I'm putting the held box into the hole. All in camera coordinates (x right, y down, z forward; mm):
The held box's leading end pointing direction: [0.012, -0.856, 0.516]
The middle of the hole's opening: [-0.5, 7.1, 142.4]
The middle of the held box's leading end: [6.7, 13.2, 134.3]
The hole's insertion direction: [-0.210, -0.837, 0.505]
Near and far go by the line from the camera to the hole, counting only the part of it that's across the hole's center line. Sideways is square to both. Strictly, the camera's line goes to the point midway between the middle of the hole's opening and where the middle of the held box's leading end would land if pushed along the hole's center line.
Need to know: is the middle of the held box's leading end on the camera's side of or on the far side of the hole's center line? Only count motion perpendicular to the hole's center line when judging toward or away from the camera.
Camera's side

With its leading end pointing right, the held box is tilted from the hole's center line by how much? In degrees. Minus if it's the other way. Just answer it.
13

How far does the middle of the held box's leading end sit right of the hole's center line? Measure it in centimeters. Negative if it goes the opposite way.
0.55
